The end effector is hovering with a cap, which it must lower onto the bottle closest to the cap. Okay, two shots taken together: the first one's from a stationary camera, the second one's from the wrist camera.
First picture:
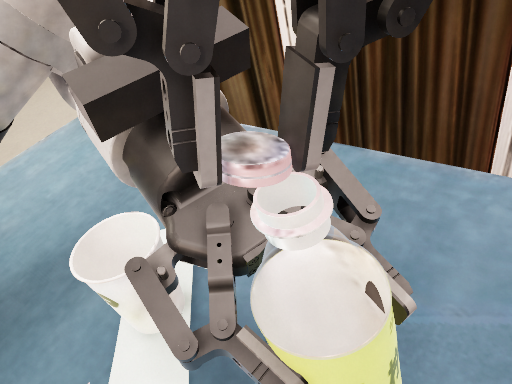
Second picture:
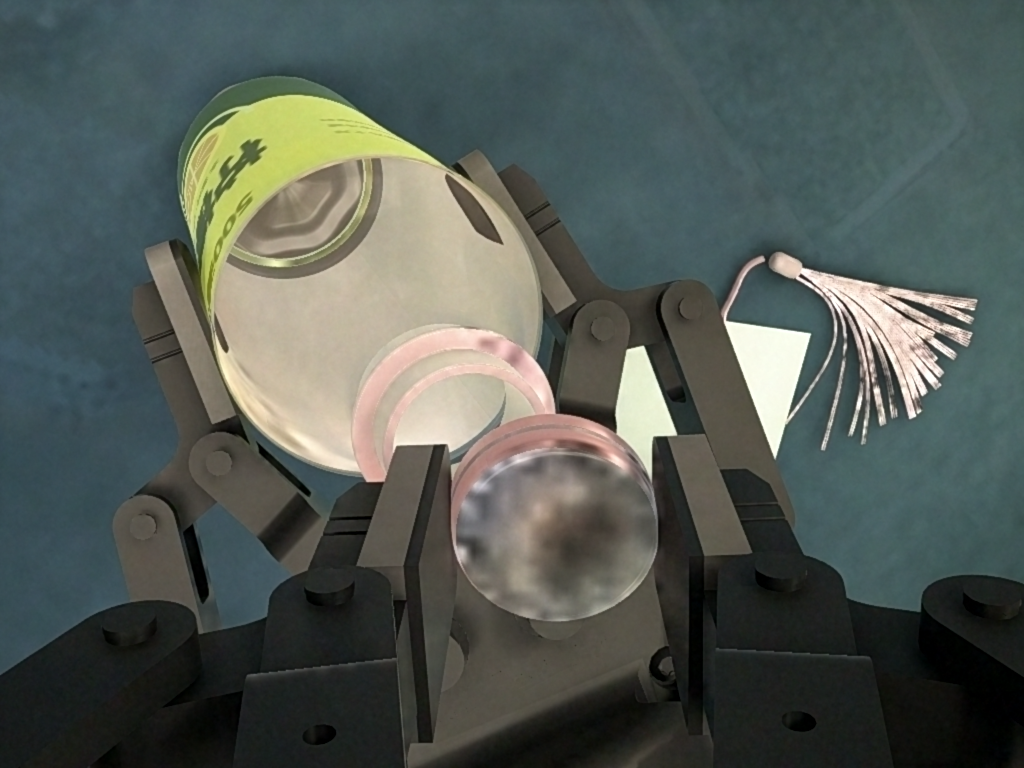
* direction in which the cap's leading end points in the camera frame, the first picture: [-0.02, 0.85, 0.52]
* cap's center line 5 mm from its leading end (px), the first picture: (251, 154)
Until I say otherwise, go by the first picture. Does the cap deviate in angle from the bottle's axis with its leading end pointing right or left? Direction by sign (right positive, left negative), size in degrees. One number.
-14
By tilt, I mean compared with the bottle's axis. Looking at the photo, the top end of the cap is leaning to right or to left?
right
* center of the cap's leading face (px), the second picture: (551, 505)
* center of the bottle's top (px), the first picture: (286, 192)
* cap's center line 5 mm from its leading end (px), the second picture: (551, 524)
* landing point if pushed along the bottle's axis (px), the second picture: (528, 472)
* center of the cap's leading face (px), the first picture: (251, 167)
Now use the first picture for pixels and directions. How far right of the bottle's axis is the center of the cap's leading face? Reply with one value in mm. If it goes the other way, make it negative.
-9.8
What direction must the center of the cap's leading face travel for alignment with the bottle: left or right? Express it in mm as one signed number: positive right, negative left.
9.8
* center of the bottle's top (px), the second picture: (468, 445)
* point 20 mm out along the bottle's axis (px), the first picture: (276, 147)
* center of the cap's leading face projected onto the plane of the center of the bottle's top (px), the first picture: (258, 193)
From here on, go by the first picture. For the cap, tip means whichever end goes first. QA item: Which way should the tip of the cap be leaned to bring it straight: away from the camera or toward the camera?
The tip should be leaned 8° away from the camera.
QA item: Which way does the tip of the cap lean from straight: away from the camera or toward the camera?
The tip leans 8° toward the camera.
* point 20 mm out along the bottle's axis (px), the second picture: (501, 501)
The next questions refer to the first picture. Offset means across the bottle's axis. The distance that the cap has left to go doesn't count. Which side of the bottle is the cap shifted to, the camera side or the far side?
The far side, 3.6 mm.
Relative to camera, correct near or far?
Near
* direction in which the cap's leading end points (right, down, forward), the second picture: [0.02, -0.40, 0.92]
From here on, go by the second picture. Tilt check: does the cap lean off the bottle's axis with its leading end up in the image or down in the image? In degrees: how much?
up, 5 degrees
